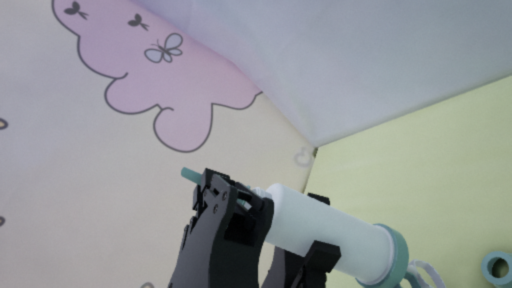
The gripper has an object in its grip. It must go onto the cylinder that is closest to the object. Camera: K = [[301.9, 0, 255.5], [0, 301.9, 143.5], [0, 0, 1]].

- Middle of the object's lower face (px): (243, 199)
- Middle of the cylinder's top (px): (249, 202)
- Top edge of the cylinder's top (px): (255, 186)
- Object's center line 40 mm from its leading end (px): (192, 175)
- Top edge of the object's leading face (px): (249, 185)
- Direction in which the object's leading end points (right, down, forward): [0.89, 0.44, 0.15]
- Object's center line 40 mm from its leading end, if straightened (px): (191, 176)
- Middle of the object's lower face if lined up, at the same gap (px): (243, 199)
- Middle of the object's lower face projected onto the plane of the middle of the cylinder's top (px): (249, 202)

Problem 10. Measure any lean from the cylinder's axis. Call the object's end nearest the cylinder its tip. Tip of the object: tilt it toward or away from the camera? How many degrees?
Away, 3.5°

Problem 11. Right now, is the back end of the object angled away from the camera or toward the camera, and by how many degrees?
Away from the camera, 3.5 degrees

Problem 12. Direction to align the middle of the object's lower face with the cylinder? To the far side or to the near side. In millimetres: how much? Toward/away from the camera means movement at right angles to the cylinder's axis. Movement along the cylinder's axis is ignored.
Can't tell exactly from this view: somewhere between 2 mm to the near side and 10 mm to the far side. A closer look or another angle would help.
